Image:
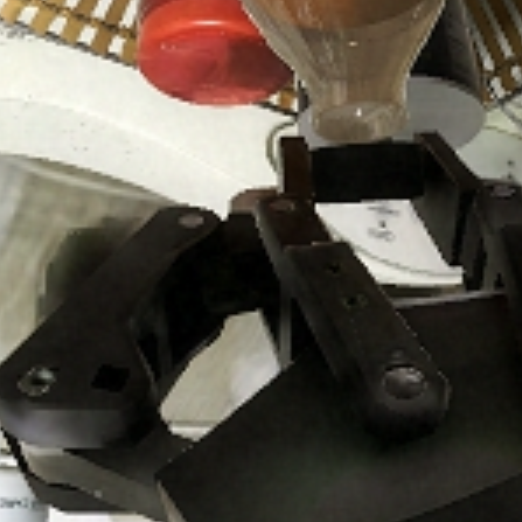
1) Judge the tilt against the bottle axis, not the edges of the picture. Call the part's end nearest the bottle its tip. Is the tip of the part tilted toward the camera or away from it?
toward

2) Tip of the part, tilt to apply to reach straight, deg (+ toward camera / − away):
-19°
